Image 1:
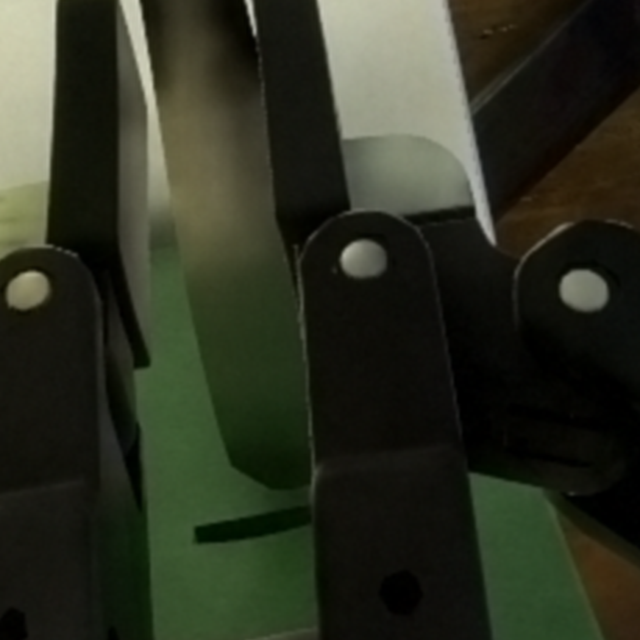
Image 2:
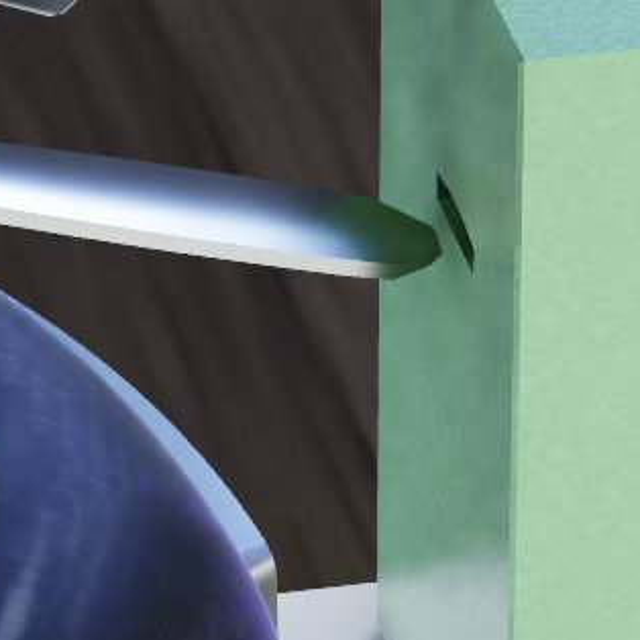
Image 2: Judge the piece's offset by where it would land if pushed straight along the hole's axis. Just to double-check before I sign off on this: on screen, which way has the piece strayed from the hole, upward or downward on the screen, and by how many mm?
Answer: Downward, 2.5 mm

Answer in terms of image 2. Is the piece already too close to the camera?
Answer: No

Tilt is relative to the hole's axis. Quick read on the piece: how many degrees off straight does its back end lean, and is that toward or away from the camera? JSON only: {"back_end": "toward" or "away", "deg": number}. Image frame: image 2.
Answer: {"back_end": "toward", "deg": 6}

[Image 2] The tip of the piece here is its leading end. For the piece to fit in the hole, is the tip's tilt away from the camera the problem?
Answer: Yes

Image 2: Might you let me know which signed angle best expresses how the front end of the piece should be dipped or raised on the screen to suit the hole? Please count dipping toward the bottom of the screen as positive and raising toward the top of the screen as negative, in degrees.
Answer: -14°
